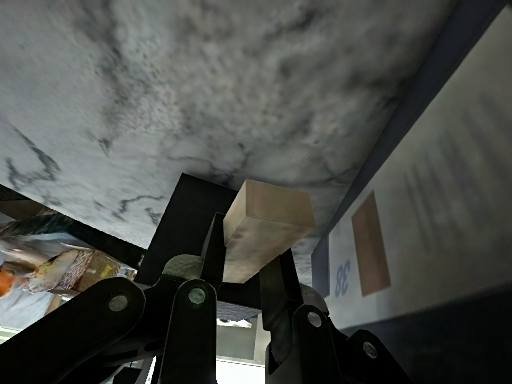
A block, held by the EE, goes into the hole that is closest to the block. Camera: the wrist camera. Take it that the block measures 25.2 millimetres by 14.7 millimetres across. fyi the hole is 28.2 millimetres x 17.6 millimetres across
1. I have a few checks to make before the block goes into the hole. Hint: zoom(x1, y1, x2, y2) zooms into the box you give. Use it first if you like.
zoom(160, 200, 300, 340)
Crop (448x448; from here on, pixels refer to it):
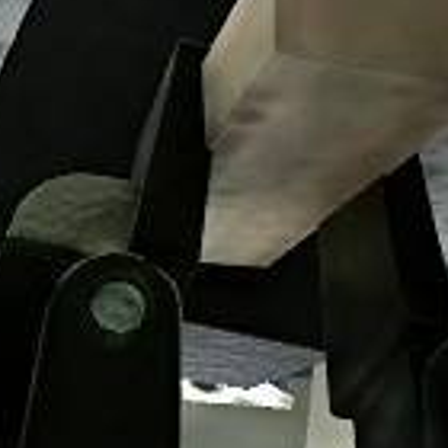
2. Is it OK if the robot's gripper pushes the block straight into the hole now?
No. Roll the block 8.6° clockwise, as seen from its tail end. Then push it straight in.
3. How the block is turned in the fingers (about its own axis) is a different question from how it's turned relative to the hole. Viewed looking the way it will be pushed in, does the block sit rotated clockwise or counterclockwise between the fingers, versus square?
counterclockwise
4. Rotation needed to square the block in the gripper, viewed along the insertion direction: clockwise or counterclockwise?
Clockwise
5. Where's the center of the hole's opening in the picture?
(196, 231)
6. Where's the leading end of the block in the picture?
(203, 221)
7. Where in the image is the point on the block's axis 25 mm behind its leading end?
(244, 174)
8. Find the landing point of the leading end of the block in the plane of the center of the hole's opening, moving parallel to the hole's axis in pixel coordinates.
(196, 229)
